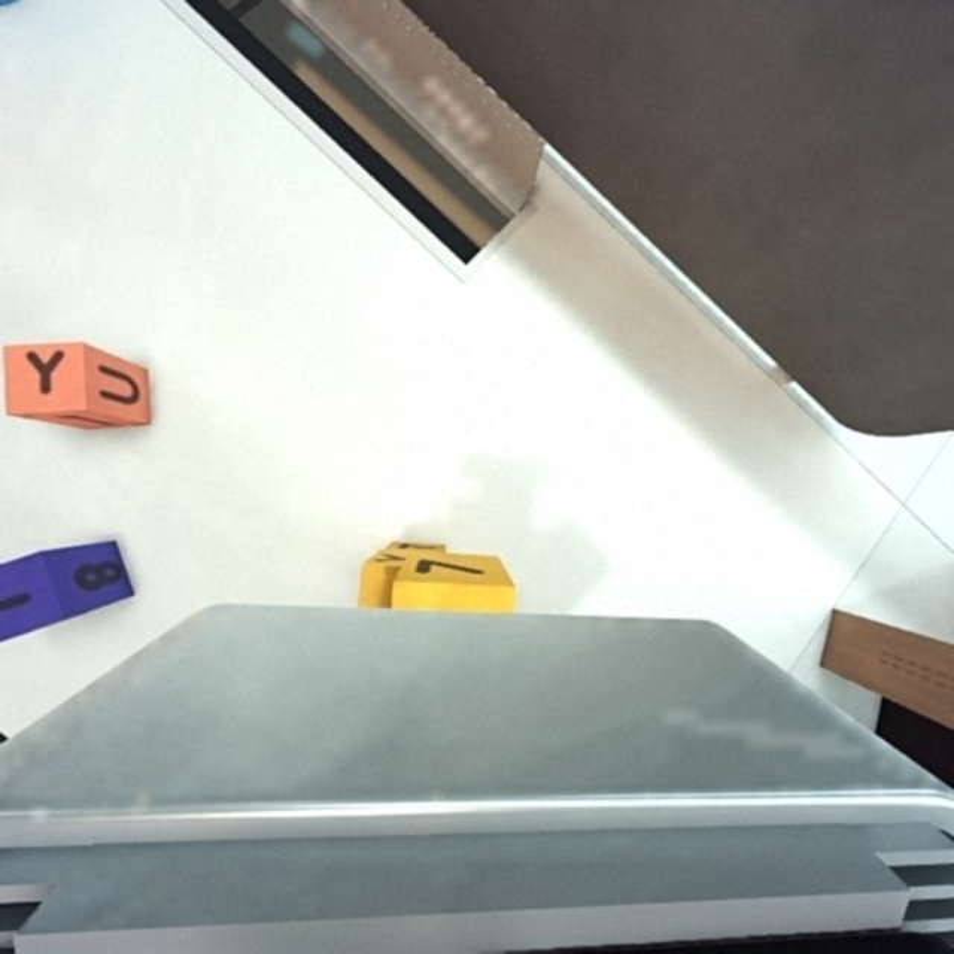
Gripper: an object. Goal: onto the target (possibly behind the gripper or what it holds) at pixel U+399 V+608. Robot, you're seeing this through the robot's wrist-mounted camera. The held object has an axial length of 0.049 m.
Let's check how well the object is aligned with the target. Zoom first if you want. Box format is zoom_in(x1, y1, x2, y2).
zoom_in(260, 370, 610, 720)
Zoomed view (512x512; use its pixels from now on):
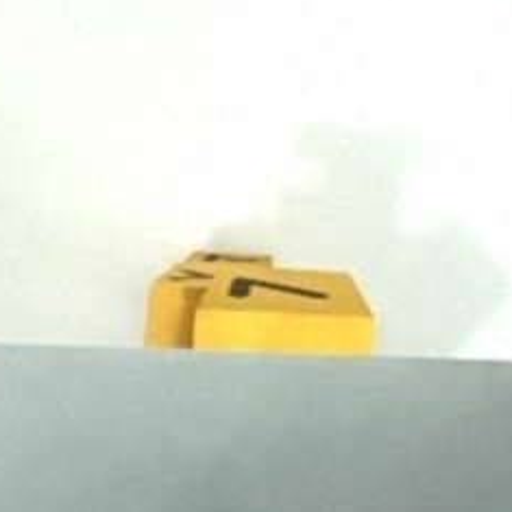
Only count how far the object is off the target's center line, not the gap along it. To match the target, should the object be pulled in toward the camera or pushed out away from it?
Pushed out
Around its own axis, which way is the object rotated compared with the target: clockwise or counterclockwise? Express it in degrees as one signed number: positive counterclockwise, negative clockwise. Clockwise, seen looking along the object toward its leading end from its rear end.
1
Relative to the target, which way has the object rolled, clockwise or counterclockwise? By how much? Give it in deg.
counterclockwise, 1°
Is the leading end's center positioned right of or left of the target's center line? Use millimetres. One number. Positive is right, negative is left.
28.1
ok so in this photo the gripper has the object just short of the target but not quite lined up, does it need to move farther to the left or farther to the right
farther to the left
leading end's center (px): (280, 332)
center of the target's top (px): (205, 348)
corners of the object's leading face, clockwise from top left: (220, 264), (349, 272), (339, 399), (210, 395)
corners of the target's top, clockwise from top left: (150, 283), (271, 291), (259, 413), (136, 408)
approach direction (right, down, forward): [-0.10, 0.05, 0.99]
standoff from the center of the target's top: 17.3 mm
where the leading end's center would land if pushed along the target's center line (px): (280, 318)
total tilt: 3°
